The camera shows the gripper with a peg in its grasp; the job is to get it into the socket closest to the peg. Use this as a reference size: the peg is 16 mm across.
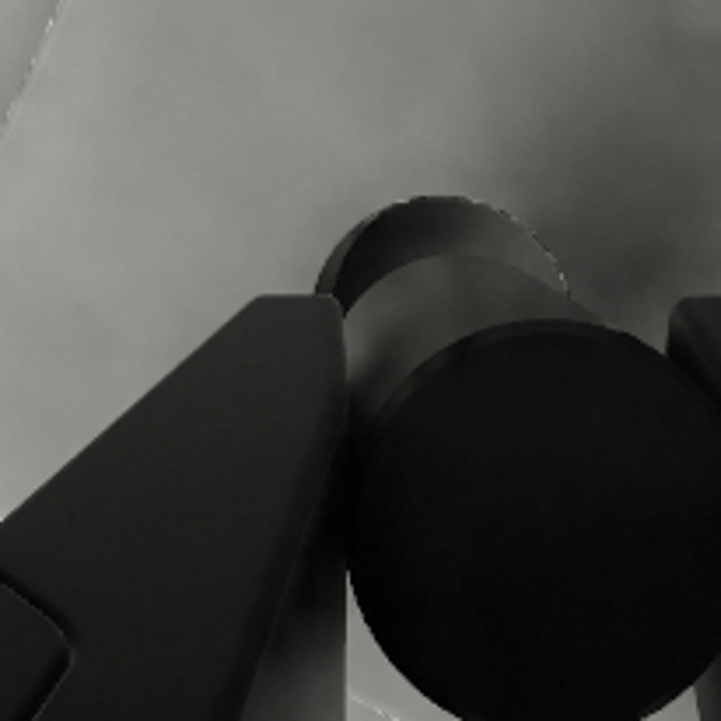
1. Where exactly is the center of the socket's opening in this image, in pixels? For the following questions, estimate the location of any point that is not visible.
x=440, y=328

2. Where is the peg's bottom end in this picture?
x=458, y=388

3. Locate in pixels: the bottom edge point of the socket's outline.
x=441, y=463

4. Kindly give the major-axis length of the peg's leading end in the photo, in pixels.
273 px

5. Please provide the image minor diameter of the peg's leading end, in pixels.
266 px

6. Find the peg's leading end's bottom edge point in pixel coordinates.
x=459, y=526

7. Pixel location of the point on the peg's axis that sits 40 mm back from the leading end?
x=527, y=493

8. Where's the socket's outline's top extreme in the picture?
x=440, y=195

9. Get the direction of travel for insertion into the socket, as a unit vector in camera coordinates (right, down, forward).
[0.12, 0.10, 0.99]

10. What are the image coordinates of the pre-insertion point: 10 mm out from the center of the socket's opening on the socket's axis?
x=431, y=342

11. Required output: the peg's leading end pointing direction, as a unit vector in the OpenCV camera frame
[0.00, 0.10, 1.00]

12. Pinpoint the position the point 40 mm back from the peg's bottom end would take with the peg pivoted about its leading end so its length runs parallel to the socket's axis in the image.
x=414, y=492

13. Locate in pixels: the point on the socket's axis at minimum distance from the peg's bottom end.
x=431, y=342

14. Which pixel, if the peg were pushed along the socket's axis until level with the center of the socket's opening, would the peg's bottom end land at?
x=465, y=371

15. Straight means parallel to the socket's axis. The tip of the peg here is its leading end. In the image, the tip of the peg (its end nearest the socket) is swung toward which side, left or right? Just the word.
left

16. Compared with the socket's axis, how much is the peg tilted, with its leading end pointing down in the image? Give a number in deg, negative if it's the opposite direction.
0

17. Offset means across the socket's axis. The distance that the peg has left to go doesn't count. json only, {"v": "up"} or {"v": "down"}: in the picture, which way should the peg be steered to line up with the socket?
{"v": "up"}
